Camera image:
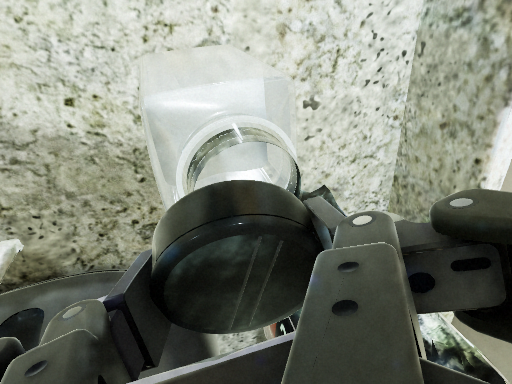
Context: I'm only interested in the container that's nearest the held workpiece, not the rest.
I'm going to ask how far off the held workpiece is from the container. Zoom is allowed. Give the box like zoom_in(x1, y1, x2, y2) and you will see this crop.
zoom_in(90, 80, 390, 380)
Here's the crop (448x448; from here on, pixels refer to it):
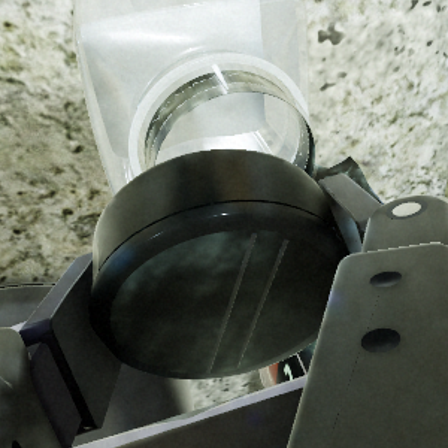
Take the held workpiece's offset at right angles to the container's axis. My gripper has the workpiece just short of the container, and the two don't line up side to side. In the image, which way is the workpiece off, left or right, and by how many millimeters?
Left, 13 mm
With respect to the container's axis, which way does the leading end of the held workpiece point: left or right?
right
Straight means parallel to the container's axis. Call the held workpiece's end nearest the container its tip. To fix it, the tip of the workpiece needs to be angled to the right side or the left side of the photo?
It needs to be angled to the left side.
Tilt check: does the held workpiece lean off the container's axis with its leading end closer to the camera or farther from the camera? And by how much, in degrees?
closer, 6°
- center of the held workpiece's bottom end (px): [215, 241]
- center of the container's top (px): [238, 170]
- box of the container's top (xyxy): [147, 85, 319, 242]
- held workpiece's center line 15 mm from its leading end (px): [225, 293]
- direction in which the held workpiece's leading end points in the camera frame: [-0.18, -0.62, 0.76]
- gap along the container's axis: 23 mm
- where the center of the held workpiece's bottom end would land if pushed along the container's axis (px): [195, 189]
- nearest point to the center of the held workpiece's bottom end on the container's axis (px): [264, 218]
